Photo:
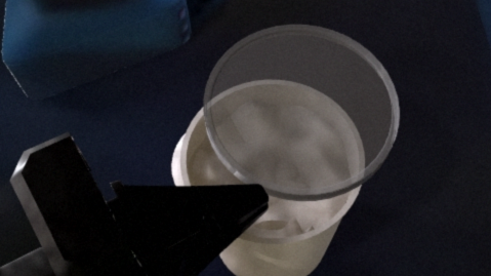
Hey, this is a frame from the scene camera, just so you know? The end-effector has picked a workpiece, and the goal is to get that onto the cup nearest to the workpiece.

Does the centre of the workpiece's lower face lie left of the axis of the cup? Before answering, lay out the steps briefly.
Lower end at [301, 112], cup at [273, 156]
Gap along the axis ≈ 16.5 mm
Pushed straight on, it lands at [300, 126]
Its miss has a component of 24.7 px right
Scale that way ≈ 1.63 px/mm
Offset = 24.7 / 1.63 = 15.2 mm
Answer: No

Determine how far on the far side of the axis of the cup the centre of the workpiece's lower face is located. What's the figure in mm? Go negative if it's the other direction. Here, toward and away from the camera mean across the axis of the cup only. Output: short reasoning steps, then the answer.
Lower end at [301, 112], cup at [273, 156]
Gap along the axis ≈ 16.5 mm
Pushed straight on, it lands at [300, 126]
Its miss has a component of 32.2 px away from the camera
Scale that way ≈ 1.43 px/mm
Offset = 32.2 / 1.43 = 22.5 mm
Answer: 22.5

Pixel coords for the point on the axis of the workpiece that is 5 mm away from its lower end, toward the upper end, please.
[302, 108]

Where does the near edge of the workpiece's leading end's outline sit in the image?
[297, 201]

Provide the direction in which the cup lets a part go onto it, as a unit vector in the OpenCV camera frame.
[-0.07, 0.37, 0.93]

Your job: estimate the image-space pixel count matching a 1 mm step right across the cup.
1.6

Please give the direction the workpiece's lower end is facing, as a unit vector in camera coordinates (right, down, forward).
[-0.09, 0.36, 0.93]

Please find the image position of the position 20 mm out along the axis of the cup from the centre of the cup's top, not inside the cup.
[274, 140]

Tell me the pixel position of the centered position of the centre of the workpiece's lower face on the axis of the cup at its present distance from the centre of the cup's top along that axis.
[273, 143]

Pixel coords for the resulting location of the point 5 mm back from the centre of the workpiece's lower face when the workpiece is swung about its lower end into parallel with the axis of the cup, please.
[302, 107]
